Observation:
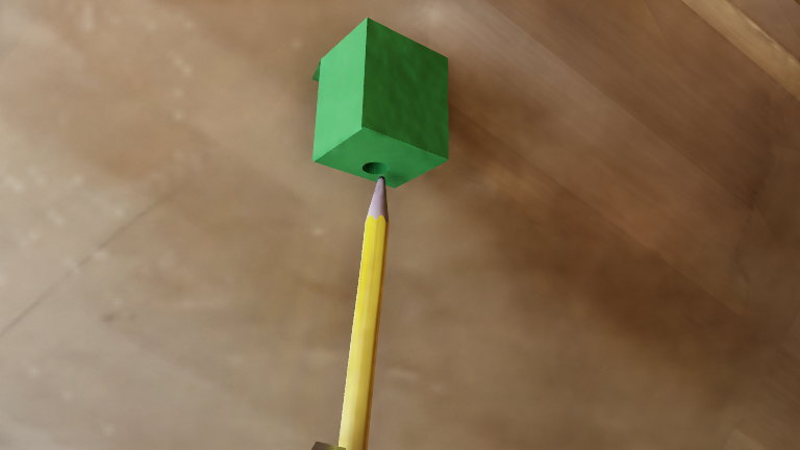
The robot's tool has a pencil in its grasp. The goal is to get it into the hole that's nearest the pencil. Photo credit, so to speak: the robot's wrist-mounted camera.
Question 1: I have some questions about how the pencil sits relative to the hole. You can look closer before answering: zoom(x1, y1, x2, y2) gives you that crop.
zoom(310, 140, 440, 270)
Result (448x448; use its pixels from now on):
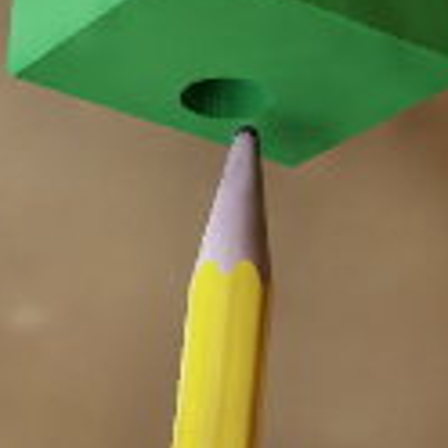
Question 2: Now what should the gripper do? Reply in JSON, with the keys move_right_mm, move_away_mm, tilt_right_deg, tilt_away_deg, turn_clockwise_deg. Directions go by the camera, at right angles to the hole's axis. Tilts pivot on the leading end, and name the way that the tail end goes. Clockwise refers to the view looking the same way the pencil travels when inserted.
{"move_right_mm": -2.0, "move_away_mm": -2.0, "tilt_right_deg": 4, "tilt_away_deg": 9, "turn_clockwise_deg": 0}
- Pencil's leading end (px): [248, 127]
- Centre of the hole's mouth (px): [227, 98]
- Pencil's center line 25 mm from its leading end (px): [219, 374]
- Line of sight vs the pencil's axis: 56°
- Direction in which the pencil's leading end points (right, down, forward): [0.08, -0.86, 0.50]
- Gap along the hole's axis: 2 mm
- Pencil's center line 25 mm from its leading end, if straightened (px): [237, 393]
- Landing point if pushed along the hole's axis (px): [248, 109]
